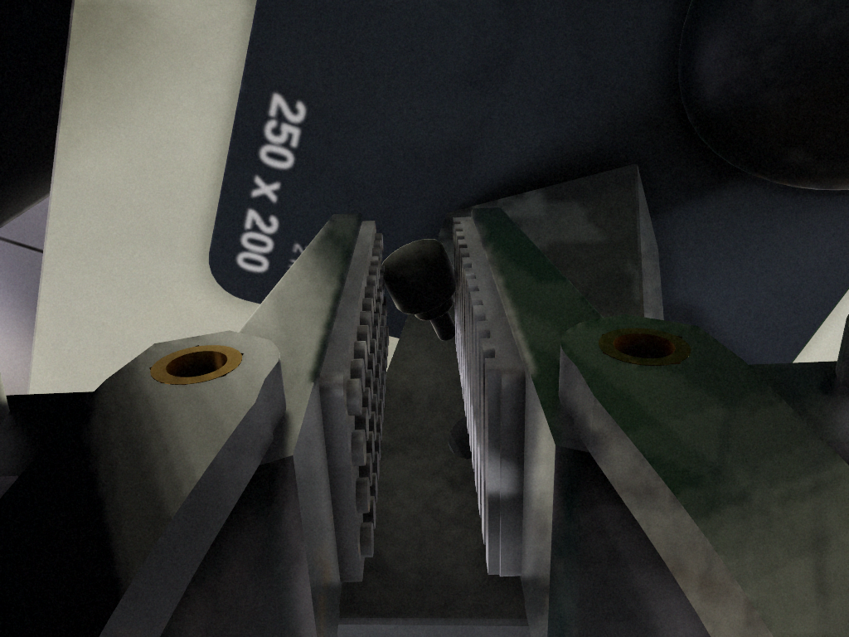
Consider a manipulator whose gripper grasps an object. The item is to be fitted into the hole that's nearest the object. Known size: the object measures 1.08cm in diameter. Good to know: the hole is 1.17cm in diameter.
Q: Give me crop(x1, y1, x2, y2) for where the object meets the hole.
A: crop(280, 220, 610, 550)
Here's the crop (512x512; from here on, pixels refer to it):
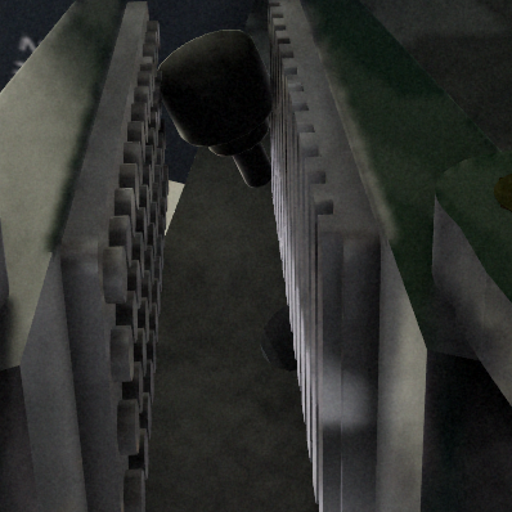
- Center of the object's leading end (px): (261, 179)
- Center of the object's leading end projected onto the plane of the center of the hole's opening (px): (322, 305)
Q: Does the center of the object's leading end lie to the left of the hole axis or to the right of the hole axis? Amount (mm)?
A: Right, 2.7 mm
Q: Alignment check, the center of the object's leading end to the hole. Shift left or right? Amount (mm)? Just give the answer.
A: Left, 2.7 mm
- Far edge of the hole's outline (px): (293, 299)
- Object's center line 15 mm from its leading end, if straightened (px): (207, 66)
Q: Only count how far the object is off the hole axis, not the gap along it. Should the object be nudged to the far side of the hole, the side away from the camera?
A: No
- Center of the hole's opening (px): (308, 330)
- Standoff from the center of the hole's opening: 19.7 mm
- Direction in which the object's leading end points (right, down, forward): [0.39, 0.76, 0.53]
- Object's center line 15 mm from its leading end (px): (206, 67)
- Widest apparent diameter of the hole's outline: 102 px
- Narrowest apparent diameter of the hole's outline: 69 px
